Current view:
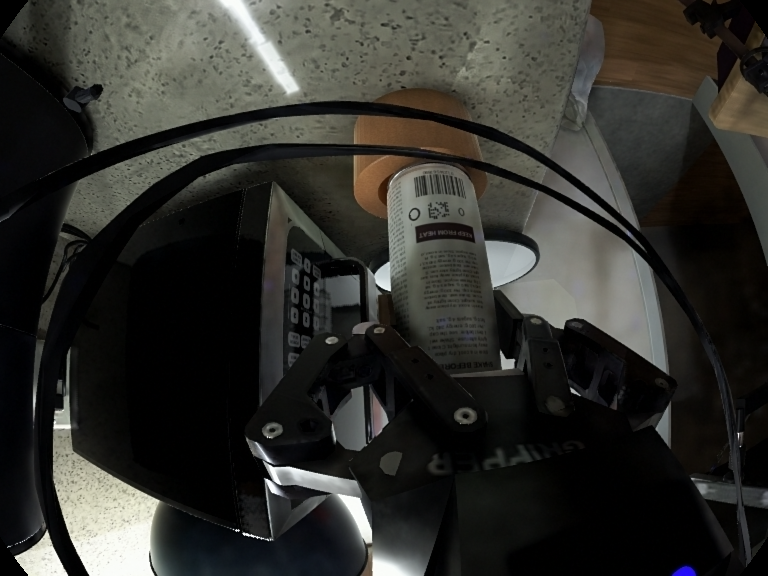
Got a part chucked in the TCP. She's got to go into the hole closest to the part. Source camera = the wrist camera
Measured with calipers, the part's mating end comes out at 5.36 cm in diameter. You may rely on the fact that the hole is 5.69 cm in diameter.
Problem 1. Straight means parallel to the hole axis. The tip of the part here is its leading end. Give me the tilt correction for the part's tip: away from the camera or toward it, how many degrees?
Toward the camera, 4°
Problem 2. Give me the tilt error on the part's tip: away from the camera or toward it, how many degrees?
Away from the camera, 4°
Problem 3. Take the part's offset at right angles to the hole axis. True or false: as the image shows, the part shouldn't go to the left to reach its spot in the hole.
False
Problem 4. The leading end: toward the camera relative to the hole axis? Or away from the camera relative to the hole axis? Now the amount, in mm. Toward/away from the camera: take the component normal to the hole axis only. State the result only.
Toward, 9.3 mm
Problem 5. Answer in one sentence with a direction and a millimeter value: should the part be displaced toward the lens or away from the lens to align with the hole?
It should be displaced 9.3 mm away from the lens.
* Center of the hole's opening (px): [421, 191]
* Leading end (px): [429, 186]
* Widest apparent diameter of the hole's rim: 87 px
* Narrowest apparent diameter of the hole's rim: 47 px
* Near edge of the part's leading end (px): [426, 158]
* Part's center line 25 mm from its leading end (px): [433, 219]
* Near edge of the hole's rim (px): [417, 165]
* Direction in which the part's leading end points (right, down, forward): [-0.03, -0.94, 0.33]
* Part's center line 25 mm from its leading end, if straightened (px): [434, 221]
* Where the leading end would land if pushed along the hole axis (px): [429, 183]
